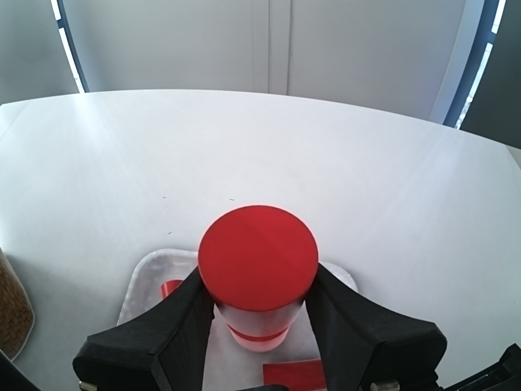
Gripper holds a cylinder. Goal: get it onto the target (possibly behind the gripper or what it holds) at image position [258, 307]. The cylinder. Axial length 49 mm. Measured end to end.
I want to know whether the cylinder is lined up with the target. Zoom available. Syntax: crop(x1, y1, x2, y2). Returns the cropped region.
crop(170, 200, 340, 370)
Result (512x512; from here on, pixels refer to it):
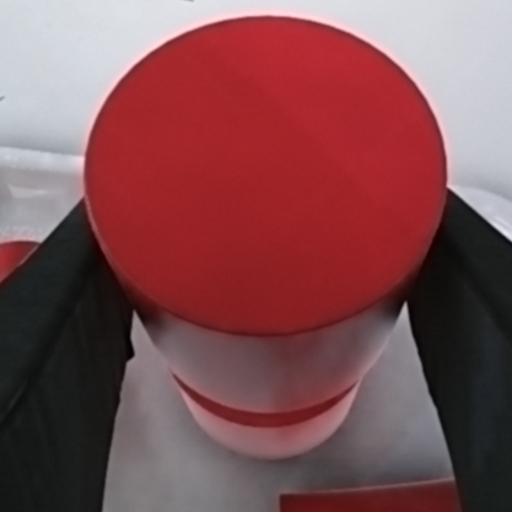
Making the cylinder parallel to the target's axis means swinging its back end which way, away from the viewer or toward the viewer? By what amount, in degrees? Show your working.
If it were straight, the cylinder would be seen about 20° from end-on
It's seen about 19° from end-on
Its back end leans 20 - 19 = 1° toward the viewer, so its bottom points away from the viewer
Answer: Away, 1°
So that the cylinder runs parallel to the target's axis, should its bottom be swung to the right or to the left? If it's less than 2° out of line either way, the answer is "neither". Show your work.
Bottom at (269, 289)
30 mm back along its center line: (267, 220)
If it were straight, that would be at (267, 217)
The difference has a component of 0.9 px to the left
At about 7.06 px/mm, that's 0.9 / 7.06 = 0.1 mm
Its back end leans asin(0.1 / 30) = 0° that way
Answer: neither
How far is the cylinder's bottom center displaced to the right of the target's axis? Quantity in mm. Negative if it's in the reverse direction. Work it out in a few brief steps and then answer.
Bottom at (269, 289), target at (267, 322)
Gap along the axis ≈ 28.3 mm
Pushed straight on, it lands at (271, 334)
Its miss has a component of 3.7 px to the right
Scale that way ≈ 4.86 px/mm
Offset = 3.7 / 4.86 = 0.8 mm
Answer: +0.8
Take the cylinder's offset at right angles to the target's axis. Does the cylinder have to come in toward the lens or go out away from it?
out
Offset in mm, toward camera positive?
2.6 mm
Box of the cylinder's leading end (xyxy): [142, 176, 398, 413]
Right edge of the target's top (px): (376, 317)
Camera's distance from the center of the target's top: 17.1 cm
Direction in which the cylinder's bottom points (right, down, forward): [0.01, 0.65, 0.76]
